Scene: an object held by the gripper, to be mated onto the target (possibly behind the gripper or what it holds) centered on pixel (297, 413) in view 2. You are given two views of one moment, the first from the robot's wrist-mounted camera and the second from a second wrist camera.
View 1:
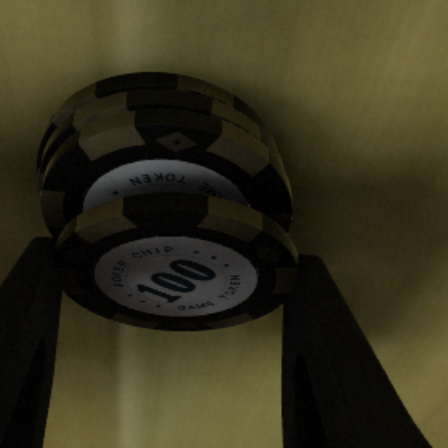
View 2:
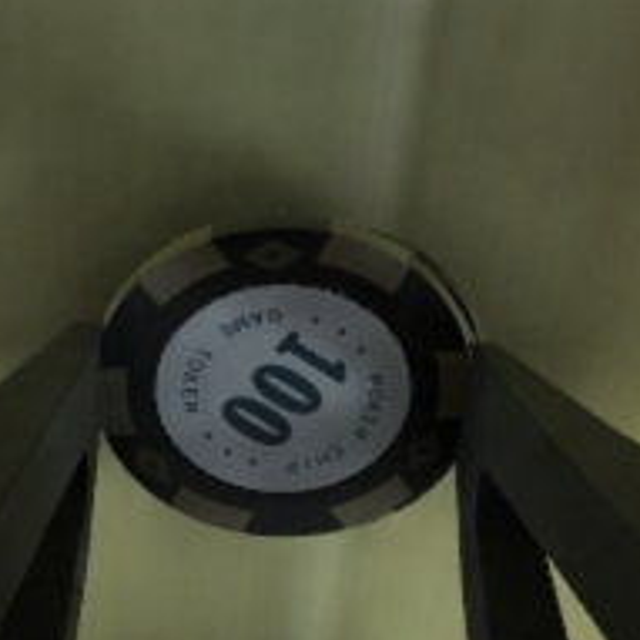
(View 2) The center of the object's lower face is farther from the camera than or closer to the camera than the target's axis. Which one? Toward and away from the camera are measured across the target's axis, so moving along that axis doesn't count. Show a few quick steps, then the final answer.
View 2: leading end at [282, 376], target at [297, 413]
View 1: leading end at [176, 264], target at [166, 220]
Let g be the gap along the axis, d the offset away from view 2's camera, and s the offset to the right in view 2
s ≈ -1.5 mm
In view 2 it looks -4.0 mm out along the axis: 0.67 g + 0.74 d = -4.0
In view 1 it looks 7.3 mm out along the axis: 0.77 g - 0.64 d + 0.06 s = 7.3
Solving: g = 2.9 mm, d = -8.0 mm
=> closer

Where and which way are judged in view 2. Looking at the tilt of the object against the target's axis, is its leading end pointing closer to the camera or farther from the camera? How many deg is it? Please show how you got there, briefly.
Leading end at [282, 376]
10 mm back along its center line: [283, 432]
If it were straight, that would be at [284, 439]
The difference has a component of 6.6 px closer to the camera
At about 7.21 px/mm, that's 6.6 / 7.21 = 0.9 mm
Its back end leans asin(0.9 / 10) = 5° that way, so its leading end points farther from the camera
=> farther, 5°

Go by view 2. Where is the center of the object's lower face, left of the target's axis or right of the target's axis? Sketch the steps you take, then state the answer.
Leading end at [282, 376], target at [297, 413]
Gap along the axis ≈ 2.9 mm
Pushed straight on, it lands at [282, 358]
Its miss has a component of 13.1 px left
Scale that way ≈ 9.06 px/mm
Offset = 13.1 / 9.06 = 1.4 mm
=> left

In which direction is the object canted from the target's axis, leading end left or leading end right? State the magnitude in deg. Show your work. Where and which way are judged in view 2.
Leading end at [282, 376]
10 mm back along its center line: [283, 432]
If it were straight, that would be at [284, 439]
The difference has a component of 0.3 px left
At about 9.8 px/mm, that's 0.3 / 9.8 = 0.0 mm
Its back end leans asin(0.0 / 10) = 0° that way
=> 0°

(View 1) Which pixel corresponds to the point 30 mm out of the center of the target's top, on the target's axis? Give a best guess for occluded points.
[153, 397]

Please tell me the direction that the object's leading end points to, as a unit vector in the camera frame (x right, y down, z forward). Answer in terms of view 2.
[-0.01, -0.58, 0.81]

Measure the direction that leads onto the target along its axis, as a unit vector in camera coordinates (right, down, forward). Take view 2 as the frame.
[-0.01, -0.65, 0.76]

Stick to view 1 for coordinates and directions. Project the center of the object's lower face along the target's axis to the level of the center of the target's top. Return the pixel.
[177, 250]

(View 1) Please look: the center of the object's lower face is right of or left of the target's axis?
right

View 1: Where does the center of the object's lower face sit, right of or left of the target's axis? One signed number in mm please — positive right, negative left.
+2.1
